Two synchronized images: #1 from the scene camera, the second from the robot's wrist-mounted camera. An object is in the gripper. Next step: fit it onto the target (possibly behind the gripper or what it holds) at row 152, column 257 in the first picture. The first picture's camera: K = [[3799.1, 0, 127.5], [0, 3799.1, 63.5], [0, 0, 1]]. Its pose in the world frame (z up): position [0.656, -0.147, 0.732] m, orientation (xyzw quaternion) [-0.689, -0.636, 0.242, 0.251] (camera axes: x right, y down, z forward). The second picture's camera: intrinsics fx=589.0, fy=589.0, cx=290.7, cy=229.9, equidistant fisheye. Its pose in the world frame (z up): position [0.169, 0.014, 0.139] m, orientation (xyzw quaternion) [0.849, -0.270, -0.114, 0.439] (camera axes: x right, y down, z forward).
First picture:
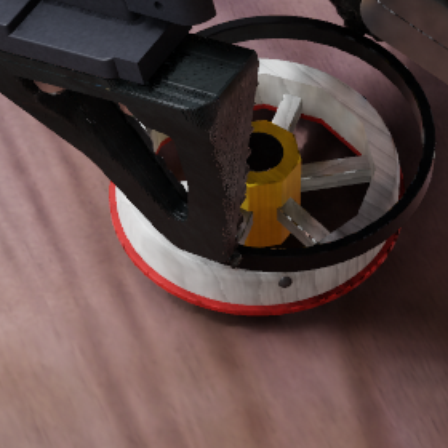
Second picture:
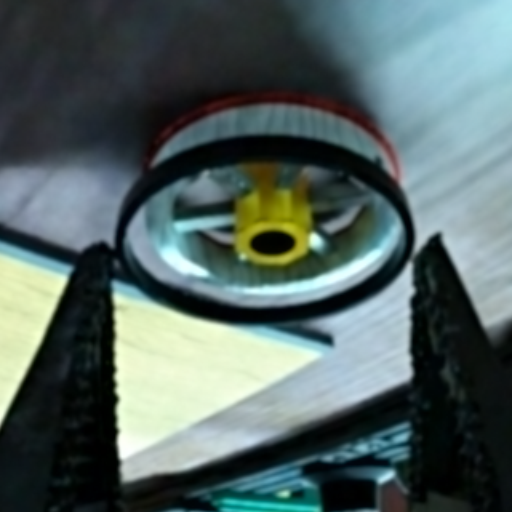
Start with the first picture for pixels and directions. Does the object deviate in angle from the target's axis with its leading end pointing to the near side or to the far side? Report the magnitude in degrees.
0°
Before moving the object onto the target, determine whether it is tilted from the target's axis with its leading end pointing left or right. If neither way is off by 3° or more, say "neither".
neither
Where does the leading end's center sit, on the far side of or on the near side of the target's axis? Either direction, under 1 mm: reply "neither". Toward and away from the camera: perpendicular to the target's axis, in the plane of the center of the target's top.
neither
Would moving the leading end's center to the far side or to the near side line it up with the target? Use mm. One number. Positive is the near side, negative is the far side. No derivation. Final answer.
-0.1
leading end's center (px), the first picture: (278, 148)
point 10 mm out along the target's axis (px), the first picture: (257, 124)
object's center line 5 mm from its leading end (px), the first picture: (278, 135)
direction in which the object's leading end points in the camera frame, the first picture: [0.02, 0.65, 0.76]
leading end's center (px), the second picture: (264, 239)
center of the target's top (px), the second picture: (273, 243)
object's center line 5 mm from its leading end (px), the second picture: (265, 256)
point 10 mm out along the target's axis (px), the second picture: (274, 277)
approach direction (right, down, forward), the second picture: [-0.04, -0.81, 0.59]
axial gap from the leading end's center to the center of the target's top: 1.6 mm
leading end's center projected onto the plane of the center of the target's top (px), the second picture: (264, 233)
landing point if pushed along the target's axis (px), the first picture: (277, 153)
